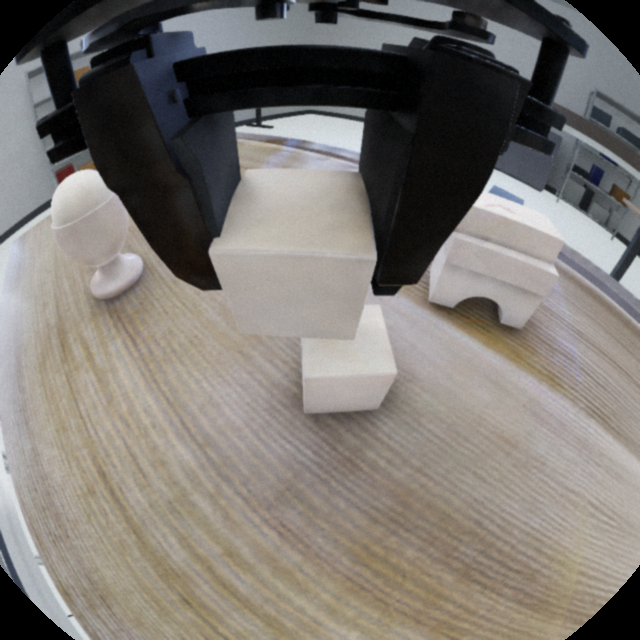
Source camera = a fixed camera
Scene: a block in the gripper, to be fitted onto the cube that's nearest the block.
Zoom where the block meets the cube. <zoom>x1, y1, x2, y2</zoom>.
<zoom>110, 170, 410, 470</zoom>
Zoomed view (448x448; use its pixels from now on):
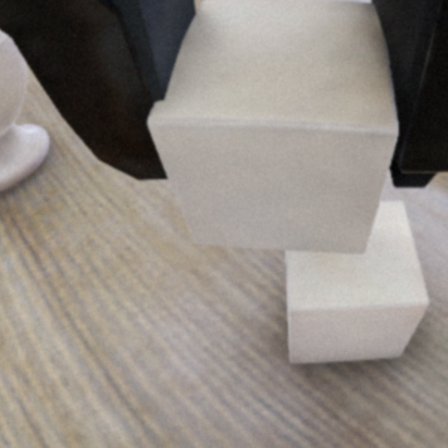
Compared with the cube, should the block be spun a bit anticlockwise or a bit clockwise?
anticlockwise
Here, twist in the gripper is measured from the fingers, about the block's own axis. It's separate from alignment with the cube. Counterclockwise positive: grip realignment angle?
+5°
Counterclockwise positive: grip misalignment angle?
-5°
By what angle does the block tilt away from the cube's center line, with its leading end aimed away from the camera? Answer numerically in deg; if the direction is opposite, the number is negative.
+9
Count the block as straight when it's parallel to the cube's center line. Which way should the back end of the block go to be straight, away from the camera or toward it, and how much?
Away from the camera, 9 degrees.
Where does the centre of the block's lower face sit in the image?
(285, 182)
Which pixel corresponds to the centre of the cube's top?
(353, 248)
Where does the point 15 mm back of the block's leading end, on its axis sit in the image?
(283, 125)
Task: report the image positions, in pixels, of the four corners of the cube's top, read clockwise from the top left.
(284, 201), (404, 198), (431, 303), (287, 311)
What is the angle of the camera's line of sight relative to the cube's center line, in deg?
37
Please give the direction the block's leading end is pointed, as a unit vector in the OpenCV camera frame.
[-0.03, 0.52, 0.86]
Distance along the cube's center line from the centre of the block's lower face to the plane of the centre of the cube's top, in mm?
19.8 mm
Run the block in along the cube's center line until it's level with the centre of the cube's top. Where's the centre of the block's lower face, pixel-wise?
(287, 247)
